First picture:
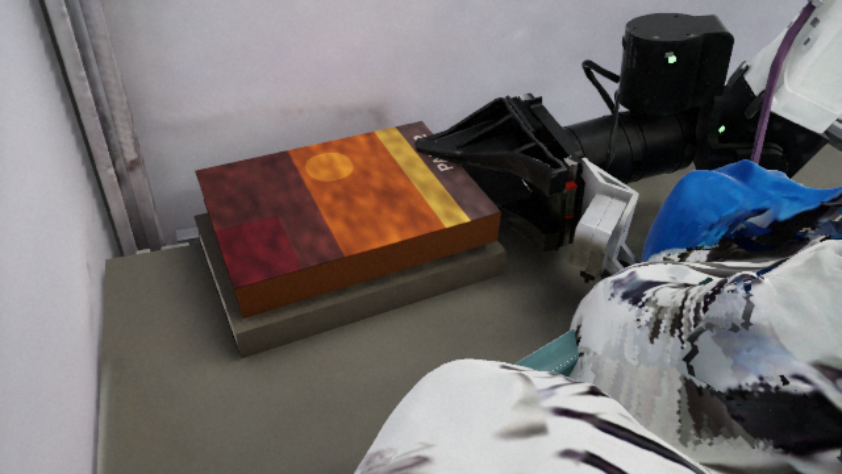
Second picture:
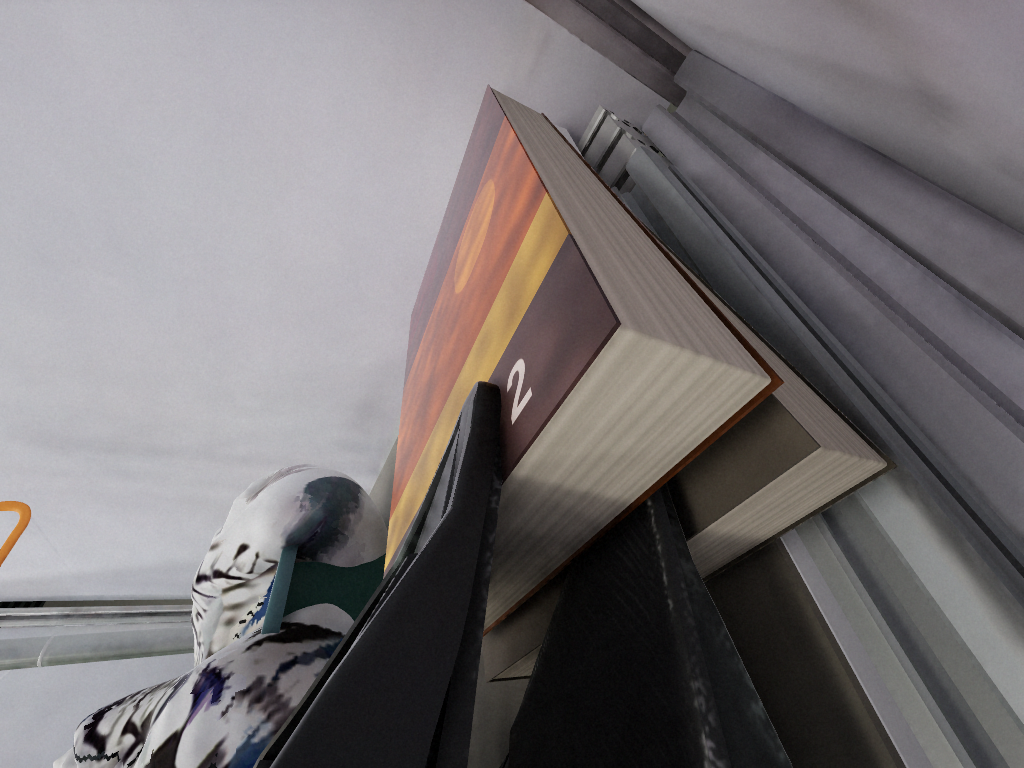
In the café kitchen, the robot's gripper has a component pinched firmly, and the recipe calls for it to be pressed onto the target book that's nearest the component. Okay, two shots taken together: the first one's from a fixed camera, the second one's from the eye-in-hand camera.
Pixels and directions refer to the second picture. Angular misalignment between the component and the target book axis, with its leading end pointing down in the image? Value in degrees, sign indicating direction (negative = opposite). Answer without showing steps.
0.4
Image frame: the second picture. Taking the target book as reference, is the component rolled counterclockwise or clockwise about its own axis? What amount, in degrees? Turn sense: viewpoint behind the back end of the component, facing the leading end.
Clockwise, 1.4°
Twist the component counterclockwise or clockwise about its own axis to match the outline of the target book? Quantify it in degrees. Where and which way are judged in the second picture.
Counterclockwise, 1.4°
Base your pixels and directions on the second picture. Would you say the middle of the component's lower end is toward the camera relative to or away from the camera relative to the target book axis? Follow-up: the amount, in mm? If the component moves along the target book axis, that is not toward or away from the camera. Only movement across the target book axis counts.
Toward, 5.2 mm
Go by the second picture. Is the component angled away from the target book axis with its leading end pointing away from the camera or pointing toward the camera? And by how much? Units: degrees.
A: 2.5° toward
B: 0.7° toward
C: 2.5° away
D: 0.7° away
A
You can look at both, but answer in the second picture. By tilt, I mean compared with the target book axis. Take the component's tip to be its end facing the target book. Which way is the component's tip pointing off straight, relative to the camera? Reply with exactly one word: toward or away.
toward
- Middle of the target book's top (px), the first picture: [348, 233]
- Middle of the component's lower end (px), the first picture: [346, 219]
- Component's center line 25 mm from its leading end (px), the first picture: [345, 193]
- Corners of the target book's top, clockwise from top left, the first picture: [192, 215], [428, 162], [508, 251], [235, 334]
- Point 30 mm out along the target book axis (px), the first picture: [348, 201]
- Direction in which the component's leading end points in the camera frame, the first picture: [-0.04, 0.75, 0.66]
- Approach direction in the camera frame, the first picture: [-0.06, 0.77, 0.64]
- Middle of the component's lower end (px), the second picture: [509, 336]
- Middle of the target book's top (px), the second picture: [516, 352]
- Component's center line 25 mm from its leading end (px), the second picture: [450, 318]
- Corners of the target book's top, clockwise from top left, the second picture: [536, 135], [821, 446], [485, 686], [450, 332]
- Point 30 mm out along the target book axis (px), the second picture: [448, 334]
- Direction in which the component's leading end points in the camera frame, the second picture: [0.90, 0.22, 0.37]
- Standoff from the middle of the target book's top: 7.0 mm
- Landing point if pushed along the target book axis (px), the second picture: [524, 340]
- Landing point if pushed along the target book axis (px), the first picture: [346, 227]
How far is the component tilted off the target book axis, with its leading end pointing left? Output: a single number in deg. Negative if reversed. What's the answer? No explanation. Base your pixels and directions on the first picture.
-1.8
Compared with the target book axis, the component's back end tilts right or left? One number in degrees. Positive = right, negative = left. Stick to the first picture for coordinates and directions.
-1.8
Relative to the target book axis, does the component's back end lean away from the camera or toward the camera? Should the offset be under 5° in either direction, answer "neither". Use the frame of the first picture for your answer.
neither
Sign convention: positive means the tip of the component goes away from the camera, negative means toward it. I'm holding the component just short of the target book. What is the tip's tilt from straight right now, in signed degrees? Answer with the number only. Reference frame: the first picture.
1.8
